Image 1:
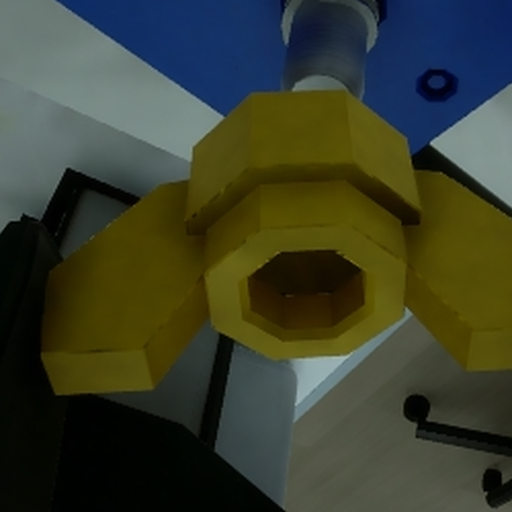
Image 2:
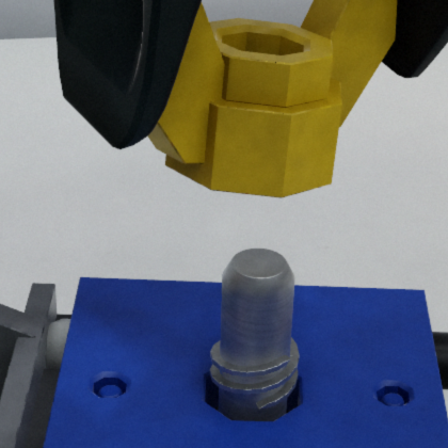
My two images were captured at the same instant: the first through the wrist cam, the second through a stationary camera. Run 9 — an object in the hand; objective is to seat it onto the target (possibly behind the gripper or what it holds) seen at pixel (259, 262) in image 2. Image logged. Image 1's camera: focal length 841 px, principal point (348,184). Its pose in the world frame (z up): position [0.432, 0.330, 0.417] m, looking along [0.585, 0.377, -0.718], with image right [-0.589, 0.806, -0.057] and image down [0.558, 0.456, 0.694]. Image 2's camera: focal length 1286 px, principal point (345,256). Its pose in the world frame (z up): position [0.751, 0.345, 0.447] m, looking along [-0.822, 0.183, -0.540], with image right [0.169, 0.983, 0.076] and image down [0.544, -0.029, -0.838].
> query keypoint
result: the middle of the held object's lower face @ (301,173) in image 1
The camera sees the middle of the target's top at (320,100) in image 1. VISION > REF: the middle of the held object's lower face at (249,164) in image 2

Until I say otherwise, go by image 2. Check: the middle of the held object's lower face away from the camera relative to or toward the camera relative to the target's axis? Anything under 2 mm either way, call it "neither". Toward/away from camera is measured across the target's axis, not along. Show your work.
Image 2: leading end at (249,164), target at (259,262)
Image 1: leading end at (301,173), target at (320,100)
Let g be the gap along the axis, d the offset away from image 2's camera, and s the offset to the right in image 2
s ≈ -2.9 mm
In image 2 it looks 20.3 mm out along the axis: 0.84 g + 0.55 d = 20.3
In image 1 it looks 12.4 mm out along the axis: 0.62 g - 0.63 d + 0.47 s = 12.4
Solving: g = 23.4 mm, d = 1.2 mm
Answer: neither
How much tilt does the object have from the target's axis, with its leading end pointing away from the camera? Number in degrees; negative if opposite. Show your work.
Leading end at (249,164)
30 mm back along its center line: (264,24)
If it were straight, that would be at (255,30)
The difference has a component of 7.5 px away from the camera
At about 2.0 px/mm, that's 7.5 / 2.0 = 3.8 mm
Its rear end leans asin(3.8 / 30) = 7° that way, so its leading end points toward the camera
Answer: -7
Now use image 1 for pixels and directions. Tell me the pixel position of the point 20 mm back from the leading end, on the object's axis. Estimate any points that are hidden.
(306,261)
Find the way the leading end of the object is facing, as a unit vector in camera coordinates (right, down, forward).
[-0.07, -0.66, 0.75]
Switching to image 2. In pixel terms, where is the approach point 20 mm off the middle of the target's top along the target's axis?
(262,182)
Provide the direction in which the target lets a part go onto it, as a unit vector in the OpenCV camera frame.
[-0.08, 0.84, 0.54]
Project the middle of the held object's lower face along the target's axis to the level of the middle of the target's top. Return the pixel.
(246,258)
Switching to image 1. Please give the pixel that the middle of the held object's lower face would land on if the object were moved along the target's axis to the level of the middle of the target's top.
(314,87)
